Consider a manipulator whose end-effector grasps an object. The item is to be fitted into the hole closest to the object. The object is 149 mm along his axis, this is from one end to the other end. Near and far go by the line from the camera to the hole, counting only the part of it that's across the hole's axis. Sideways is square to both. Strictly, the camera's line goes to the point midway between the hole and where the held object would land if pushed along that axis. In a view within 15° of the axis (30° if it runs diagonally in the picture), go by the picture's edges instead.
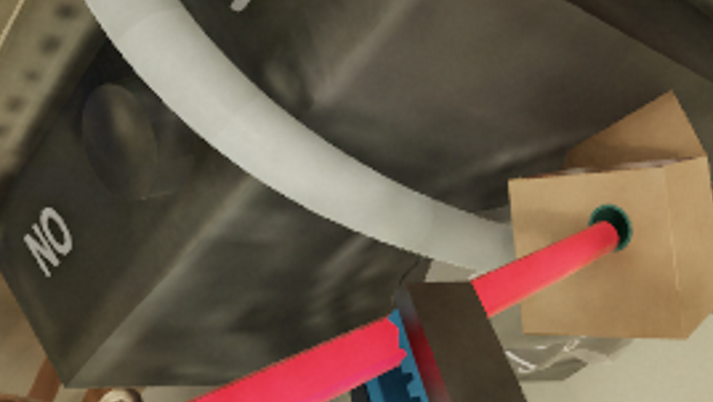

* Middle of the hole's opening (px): [610, 227]
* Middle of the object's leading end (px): [603, 237]
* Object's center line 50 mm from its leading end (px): [523, 275]
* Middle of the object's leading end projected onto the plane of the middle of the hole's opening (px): [607, 236]

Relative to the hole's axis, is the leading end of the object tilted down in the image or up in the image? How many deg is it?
Up, 1 degree
